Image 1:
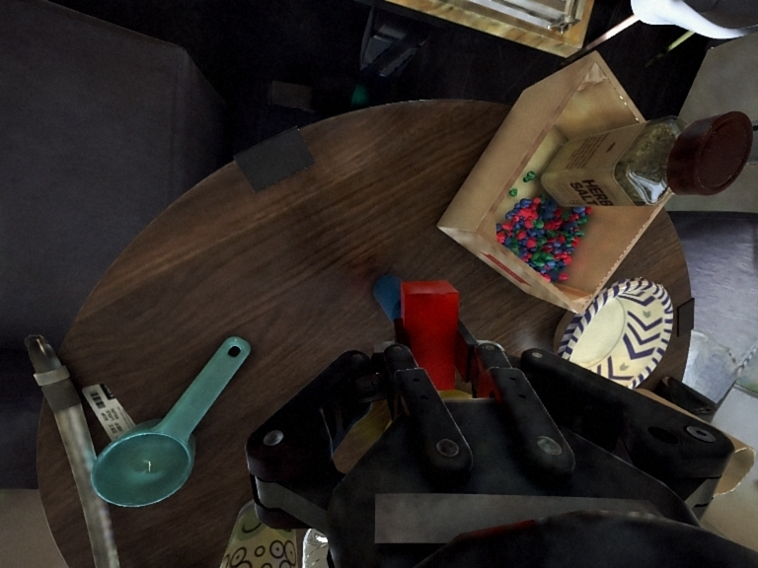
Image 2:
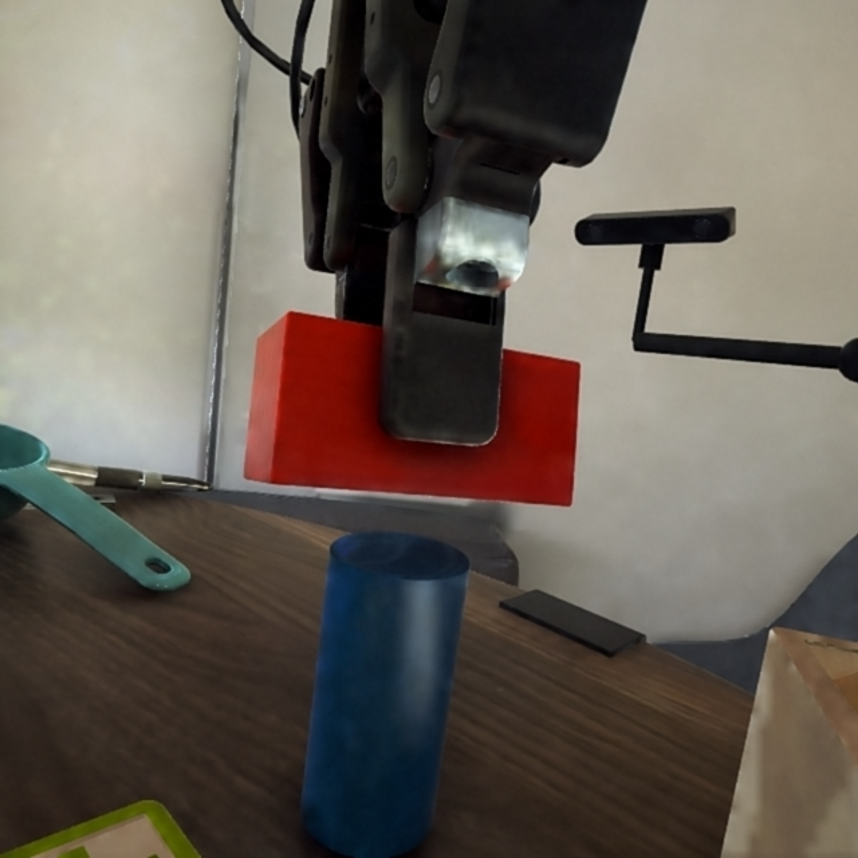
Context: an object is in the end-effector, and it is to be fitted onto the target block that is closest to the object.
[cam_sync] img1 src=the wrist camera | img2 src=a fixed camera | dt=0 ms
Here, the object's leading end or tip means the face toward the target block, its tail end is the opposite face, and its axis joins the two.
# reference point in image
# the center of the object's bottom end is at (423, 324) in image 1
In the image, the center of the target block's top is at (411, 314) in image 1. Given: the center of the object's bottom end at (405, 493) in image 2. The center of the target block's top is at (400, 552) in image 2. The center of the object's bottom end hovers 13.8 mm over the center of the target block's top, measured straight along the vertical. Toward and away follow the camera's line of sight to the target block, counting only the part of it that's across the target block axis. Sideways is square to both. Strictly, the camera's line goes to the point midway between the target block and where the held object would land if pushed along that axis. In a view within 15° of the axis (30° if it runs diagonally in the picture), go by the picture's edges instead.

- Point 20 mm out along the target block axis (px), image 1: (422, 326)
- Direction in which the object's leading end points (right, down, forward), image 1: [-0.01, -0.24, 0.97]
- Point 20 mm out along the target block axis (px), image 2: (412, 459)
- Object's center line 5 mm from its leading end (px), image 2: (408, 468)
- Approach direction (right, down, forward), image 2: [-0.12, 0.98, 0.16]
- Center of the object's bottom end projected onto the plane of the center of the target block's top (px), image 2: (397, 558)
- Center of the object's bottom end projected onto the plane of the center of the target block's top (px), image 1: (415, 316)
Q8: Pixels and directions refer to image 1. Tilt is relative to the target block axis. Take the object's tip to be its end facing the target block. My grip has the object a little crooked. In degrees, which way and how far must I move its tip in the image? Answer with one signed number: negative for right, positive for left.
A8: 8°
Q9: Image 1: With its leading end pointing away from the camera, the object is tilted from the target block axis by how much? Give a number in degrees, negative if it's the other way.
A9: 11
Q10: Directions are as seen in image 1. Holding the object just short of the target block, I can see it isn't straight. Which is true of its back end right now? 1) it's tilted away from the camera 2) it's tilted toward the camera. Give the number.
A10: 2
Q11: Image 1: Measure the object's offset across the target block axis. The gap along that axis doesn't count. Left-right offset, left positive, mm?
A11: -1.5 mm
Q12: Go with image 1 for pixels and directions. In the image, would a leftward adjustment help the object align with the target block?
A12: Yes
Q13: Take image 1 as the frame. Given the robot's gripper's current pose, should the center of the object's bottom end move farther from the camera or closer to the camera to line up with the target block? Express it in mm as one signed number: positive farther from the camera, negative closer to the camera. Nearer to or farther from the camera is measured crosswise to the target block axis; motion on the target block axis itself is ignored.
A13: -3.6
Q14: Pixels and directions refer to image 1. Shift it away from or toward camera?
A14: Toward
